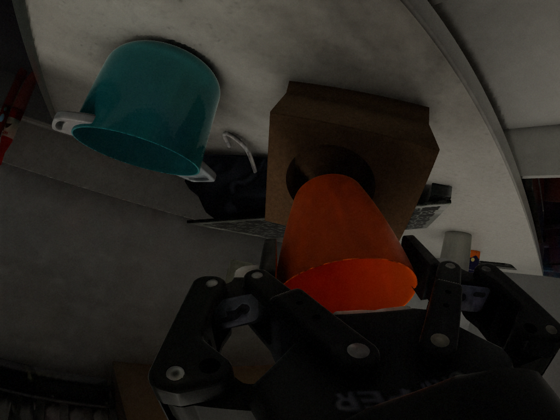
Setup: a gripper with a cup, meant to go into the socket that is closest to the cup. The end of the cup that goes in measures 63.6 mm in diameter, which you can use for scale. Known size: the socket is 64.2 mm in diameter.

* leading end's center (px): (329, 201)
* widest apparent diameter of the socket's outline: 90 px
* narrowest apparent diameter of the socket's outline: 74 px
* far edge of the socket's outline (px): (322, 218)
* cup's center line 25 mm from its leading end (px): (334, 227)
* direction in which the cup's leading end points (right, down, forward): [0.00, -0.68, 0.73]
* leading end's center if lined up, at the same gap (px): (328, 191)
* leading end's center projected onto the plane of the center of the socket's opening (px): (330, 196)
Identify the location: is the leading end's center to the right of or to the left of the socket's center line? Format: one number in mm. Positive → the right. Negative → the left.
2
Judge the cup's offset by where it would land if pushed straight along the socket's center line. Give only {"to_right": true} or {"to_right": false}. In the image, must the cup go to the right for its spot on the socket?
{"to_right": false}
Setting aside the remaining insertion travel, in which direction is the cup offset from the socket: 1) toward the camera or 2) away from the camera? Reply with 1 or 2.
2
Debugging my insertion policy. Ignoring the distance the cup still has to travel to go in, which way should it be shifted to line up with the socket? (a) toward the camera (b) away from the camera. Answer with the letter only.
a
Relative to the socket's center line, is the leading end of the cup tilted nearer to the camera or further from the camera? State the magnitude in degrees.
1° nearer
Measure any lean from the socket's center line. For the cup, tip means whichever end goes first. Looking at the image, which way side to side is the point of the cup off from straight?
Left
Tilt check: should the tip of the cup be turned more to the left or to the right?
right
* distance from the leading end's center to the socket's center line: 9 mm
